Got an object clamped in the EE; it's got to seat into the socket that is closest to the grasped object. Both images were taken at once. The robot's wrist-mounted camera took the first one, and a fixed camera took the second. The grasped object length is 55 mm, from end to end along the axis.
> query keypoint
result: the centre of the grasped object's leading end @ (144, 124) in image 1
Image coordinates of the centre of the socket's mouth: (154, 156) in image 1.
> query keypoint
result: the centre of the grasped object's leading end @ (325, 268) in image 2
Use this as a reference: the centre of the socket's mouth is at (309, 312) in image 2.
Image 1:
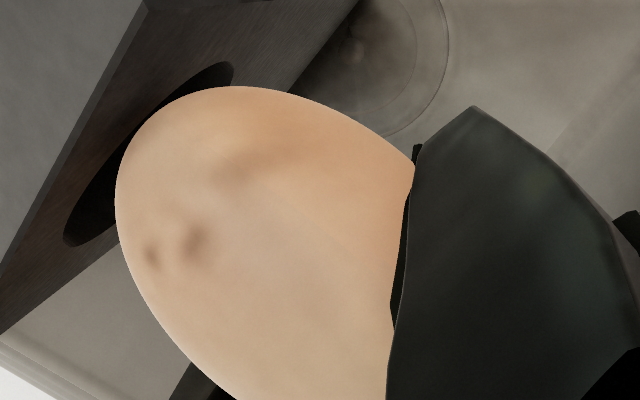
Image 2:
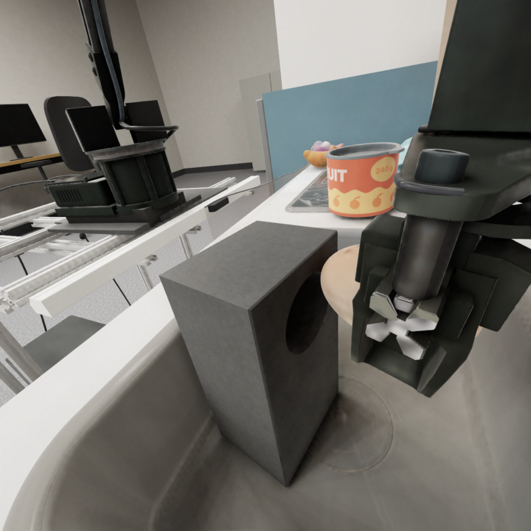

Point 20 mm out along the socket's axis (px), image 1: (253, 239)
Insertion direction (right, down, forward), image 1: [-0.75, -0.65, -0.09]
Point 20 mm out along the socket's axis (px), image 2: (356, 328)
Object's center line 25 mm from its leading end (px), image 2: (383, 290)
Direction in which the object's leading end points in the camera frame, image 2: [-0.75, -0.33, 0.57]
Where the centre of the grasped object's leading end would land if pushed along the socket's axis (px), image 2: (322, 267)
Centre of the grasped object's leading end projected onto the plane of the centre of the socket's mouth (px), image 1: (137, 118)

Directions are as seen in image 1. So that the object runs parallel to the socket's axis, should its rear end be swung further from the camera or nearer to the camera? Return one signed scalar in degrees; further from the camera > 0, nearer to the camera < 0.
-8

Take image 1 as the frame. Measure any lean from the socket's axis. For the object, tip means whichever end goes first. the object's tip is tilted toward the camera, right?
yes

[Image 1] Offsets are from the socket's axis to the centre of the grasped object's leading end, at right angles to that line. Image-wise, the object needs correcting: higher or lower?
Lower

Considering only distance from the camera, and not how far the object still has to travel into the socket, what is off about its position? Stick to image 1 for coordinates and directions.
It is too close to the camera

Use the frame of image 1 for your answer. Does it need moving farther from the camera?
Yes.

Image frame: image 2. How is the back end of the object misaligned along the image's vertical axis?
Tilted down

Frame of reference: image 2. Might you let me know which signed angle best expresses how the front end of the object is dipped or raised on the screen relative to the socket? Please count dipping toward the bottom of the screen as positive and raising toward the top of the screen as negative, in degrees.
-8°
